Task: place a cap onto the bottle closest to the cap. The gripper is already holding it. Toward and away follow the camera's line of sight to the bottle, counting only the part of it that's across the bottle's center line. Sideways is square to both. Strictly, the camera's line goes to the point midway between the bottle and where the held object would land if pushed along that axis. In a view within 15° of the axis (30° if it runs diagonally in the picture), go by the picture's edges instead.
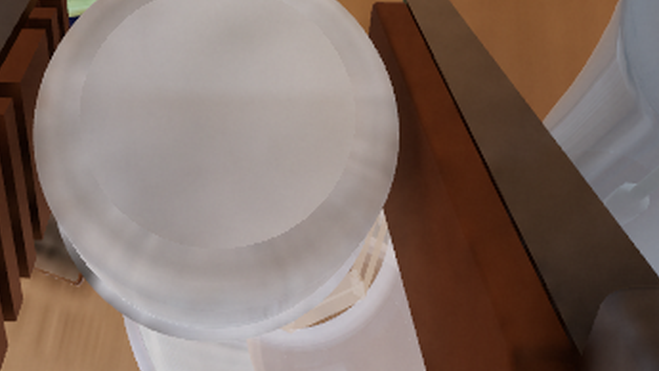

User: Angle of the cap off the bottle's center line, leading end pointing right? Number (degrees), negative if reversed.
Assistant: -10
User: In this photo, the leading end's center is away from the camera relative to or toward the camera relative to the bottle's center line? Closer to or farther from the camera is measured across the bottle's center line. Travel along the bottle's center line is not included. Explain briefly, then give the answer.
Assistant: Leading end at (215, 166), bottle at (273, 196)
Gap along the axis ≈ 11.1 mm
Pushed straight on, it lands at (235, 196)
Its miss has a component of 21.2 px away from the camera
Scale that way ≈ 9.09 px/mm
Offset = 21.2 / 9.09 = 2.3 mm
Answer: Away
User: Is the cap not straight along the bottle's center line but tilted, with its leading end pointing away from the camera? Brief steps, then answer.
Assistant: Leading end at (215, 166)
10 mm back along its center line: (216, 133)
If it were straight, that would be at (191, 131)
The difference has a component of 13.7 px toward the camera
At about 11.14 px/mm, that's 13.7 / 11.14 = 1.2 mm
Its back end leans asin(1.2 / 10) = 7° that way, so its leading end points away from the camera
Answer: Yes
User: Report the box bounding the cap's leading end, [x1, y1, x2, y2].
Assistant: [56, 25, 372, 342]
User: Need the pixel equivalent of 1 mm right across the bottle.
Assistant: 9.3
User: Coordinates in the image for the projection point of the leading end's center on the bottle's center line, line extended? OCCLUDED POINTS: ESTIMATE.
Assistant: (259, 167)
